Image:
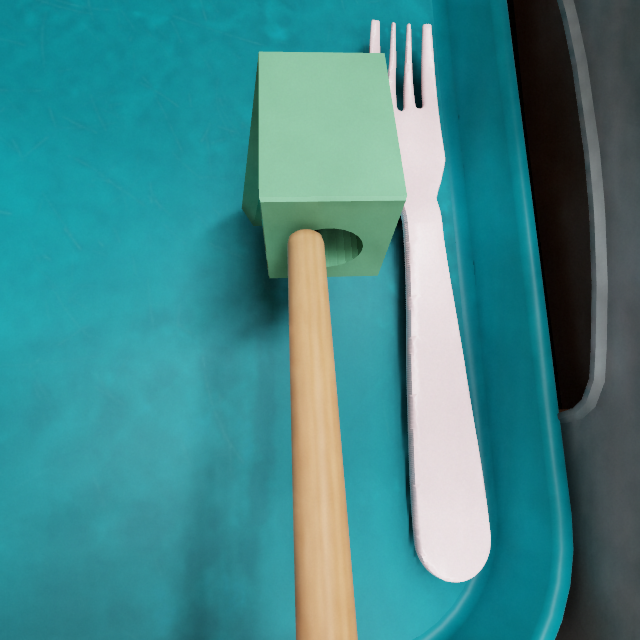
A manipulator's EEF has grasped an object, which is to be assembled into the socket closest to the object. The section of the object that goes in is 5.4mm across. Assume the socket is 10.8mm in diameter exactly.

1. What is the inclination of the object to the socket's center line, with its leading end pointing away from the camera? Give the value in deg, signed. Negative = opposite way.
-1

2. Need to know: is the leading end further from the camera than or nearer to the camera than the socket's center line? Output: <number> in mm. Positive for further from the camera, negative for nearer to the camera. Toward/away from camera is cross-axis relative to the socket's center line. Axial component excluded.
-5.7

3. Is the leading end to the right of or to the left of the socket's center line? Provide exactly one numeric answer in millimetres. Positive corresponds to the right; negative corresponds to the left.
-3.0

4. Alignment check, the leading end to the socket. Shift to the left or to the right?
right

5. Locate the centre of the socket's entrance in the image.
[326, 249]

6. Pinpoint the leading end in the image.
[305, 236]

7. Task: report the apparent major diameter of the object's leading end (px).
37

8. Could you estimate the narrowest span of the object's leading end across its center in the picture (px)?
20

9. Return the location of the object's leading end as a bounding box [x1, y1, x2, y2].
[286, 225, 323, 245]

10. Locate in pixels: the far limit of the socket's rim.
[327, 266]

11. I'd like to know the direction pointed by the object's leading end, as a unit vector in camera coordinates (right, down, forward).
[-0.06, -0.93, 0.35]

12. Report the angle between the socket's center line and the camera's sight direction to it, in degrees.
59

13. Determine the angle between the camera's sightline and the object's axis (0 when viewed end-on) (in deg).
58

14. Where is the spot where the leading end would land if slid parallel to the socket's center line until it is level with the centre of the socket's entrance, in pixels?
[304, 228]
